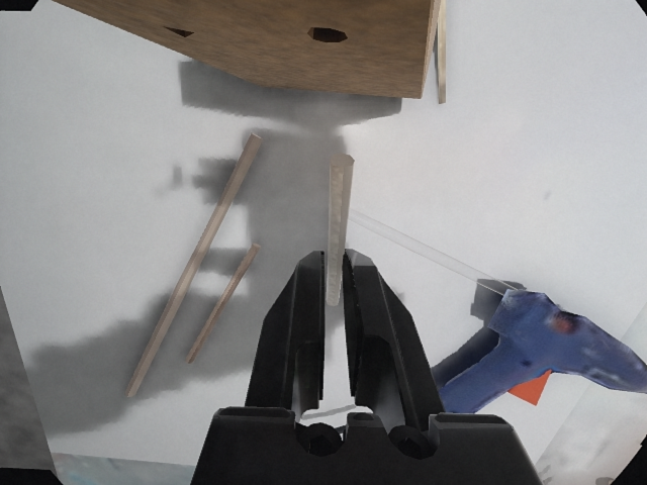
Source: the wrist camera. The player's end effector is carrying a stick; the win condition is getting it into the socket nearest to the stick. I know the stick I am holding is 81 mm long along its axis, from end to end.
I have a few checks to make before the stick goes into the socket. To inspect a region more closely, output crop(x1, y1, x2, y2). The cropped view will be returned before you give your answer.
crop(110, 0, 450, 340)
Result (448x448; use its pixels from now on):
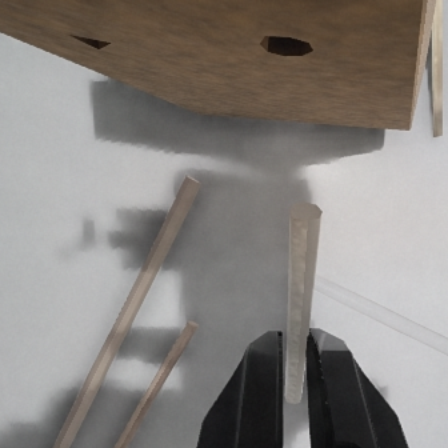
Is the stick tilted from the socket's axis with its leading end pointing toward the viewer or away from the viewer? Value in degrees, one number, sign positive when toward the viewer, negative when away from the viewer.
29
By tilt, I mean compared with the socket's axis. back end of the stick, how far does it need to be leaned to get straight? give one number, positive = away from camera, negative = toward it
-29°
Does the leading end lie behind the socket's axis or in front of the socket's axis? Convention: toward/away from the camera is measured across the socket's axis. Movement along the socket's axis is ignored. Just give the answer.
behind
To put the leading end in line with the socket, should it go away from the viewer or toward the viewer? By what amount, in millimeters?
10.0 mm toward
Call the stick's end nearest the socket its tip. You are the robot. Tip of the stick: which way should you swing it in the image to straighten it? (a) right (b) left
a
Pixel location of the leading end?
(305, 211)
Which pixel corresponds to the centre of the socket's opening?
(286, 47)
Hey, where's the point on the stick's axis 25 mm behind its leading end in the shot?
(299, 296)
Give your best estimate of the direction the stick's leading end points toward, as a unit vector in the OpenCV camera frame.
[0.01, -0.64, -0.77]
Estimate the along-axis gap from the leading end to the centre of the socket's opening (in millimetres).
23.9
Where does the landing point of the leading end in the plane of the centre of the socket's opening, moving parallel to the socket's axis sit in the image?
(324, 72)
